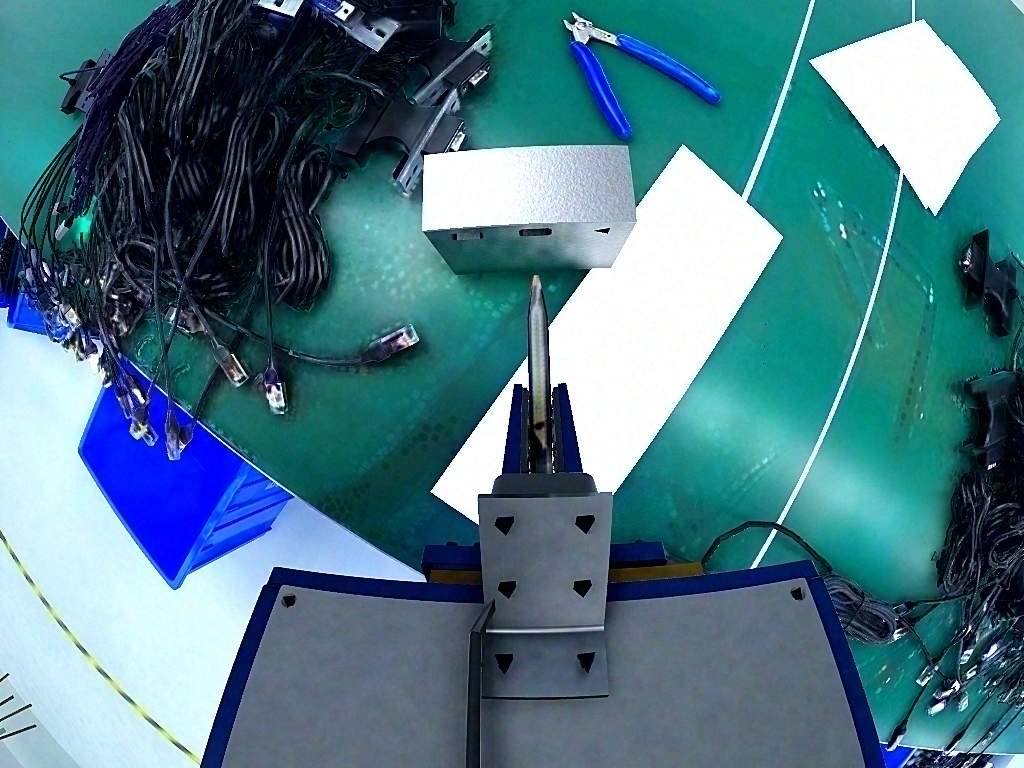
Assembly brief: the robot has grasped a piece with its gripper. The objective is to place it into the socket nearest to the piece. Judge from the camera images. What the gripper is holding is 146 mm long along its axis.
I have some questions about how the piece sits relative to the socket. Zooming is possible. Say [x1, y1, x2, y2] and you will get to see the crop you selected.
[460, 220, 620, 380]
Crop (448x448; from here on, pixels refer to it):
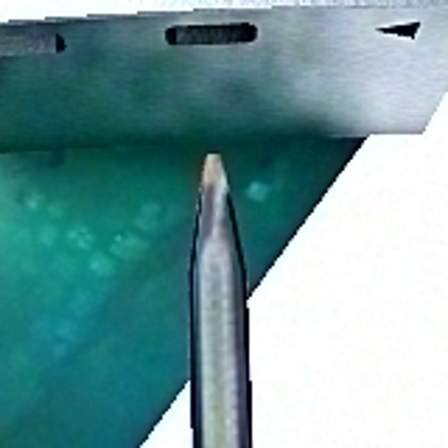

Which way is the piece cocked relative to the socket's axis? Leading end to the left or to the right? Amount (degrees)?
0°

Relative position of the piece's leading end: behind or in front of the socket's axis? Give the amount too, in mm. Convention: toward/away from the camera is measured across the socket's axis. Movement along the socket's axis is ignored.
In front, 2 mm

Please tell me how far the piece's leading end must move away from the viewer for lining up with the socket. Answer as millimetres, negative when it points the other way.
2

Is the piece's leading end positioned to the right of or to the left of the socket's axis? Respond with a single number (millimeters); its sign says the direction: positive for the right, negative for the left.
-1

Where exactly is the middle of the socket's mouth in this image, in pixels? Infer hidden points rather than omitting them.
(211, 34)

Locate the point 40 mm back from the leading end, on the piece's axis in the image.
(221, 395)

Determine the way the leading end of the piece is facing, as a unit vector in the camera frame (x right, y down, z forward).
[-0.03, -1.00, 0.02]

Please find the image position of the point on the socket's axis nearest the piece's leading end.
(216, 157)

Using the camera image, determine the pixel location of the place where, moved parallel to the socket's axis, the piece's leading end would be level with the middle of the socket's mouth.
(207, 31)
